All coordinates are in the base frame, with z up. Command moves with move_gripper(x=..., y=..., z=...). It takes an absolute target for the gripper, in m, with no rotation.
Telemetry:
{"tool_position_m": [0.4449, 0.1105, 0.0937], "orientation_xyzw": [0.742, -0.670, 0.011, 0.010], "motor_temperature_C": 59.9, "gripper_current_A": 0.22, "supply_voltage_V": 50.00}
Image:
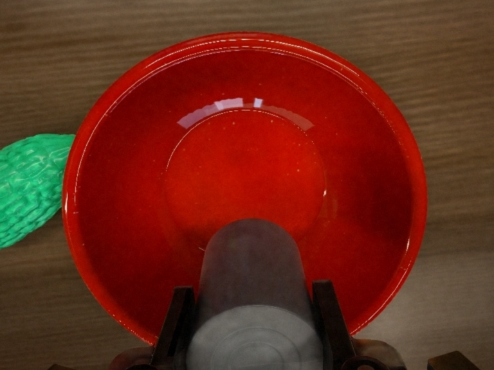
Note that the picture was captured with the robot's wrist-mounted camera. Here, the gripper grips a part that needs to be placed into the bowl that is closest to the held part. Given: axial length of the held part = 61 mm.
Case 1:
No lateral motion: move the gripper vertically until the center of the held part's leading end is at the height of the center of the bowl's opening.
move_gripper(x=0.4449, y=0.1105, z=0.0888)

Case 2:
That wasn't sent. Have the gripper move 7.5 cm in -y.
move_gripper(x=0.4449, y=0.0355, z=0.0937)
